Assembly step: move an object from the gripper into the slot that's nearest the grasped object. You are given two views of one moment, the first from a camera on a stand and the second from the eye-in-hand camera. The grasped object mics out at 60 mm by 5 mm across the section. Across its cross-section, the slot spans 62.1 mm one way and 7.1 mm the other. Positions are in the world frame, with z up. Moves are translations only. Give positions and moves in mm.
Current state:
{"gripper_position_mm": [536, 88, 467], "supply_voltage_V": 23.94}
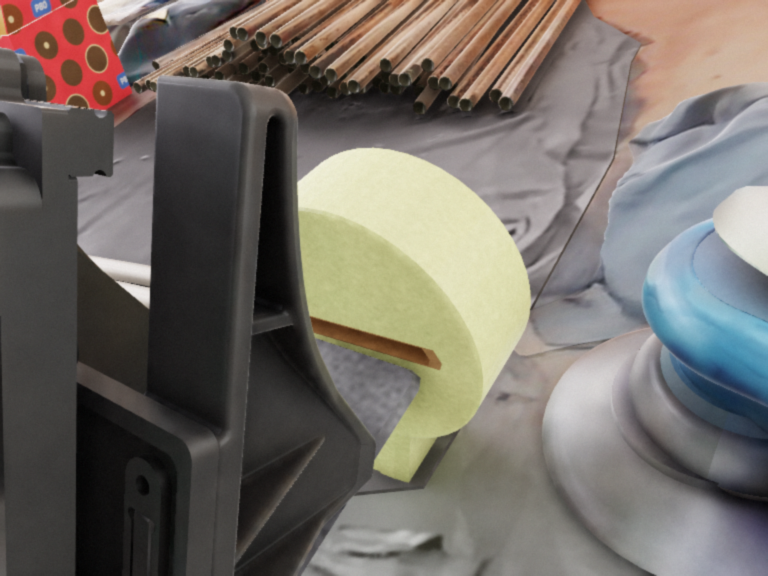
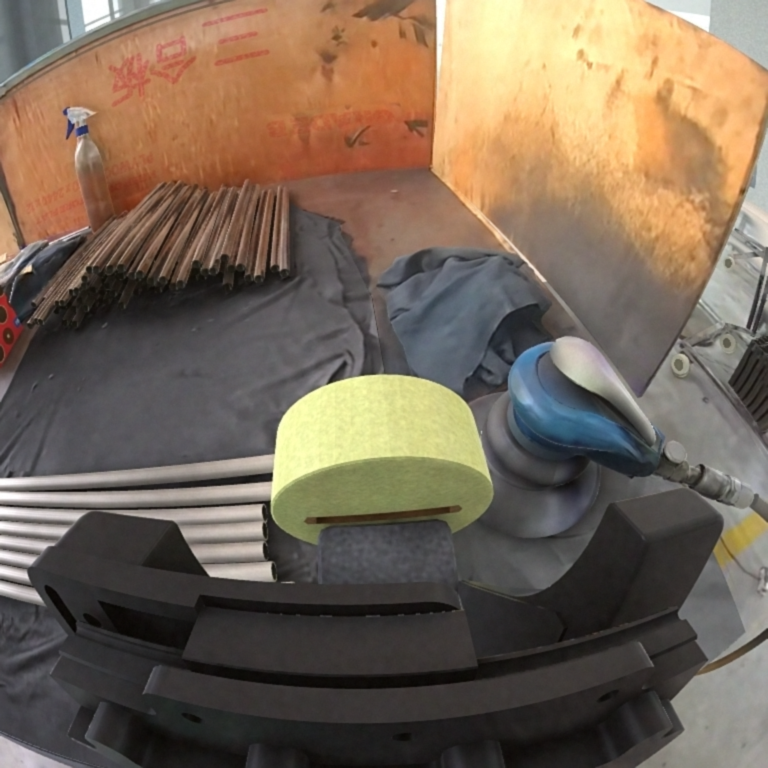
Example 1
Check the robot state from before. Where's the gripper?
[536, 88, 467]
